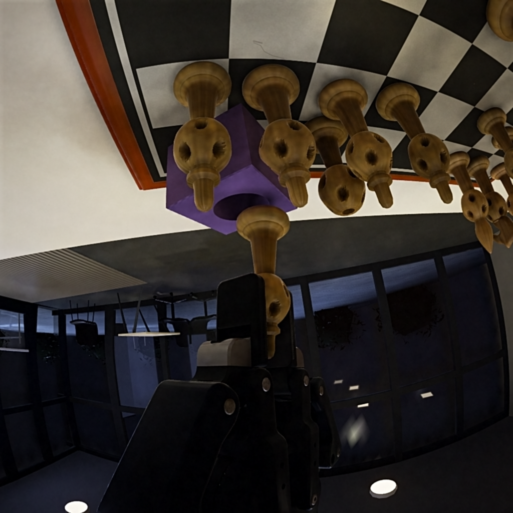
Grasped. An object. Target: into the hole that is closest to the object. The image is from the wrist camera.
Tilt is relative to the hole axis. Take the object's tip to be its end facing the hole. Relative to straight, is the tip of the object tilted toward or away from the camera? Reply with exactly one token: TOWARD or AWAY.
AWAY
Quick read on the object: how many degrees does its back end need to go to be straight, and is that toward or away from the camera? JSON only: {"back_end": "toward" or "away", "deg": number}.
{"back_end": "away", "deg": 9.0}
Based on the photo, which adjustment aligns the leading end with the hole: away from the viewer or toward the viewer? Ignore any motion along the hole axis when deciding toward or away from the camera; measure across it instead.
away
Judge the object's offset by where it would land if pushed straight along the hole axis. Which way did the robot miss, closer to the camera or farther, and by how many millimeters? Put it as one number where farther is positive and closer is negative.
-2 mm
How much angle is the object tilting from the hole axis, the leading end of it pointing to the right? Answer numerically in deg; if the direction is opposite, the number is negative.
6.3
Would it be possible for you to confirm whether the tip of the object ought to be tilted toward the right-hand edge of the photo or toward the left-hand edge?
It ought to be tilted toward the left-hand edge.
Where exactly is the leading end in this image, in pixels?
(262, 219)
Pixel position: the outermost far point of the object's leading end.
(263, 233)
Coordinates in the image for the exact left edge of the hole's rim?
(213, 212)
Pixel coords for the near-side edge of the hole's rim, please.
(238, 193)
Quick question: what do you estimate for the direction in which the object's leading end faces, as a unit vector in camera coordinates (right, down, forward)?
[-0.02, -0.90, 0.44]
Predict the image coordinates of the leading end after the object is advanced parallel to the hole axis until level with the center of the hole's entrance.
(260, 203)
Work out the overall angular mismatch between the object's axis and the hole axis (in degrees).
10.9°
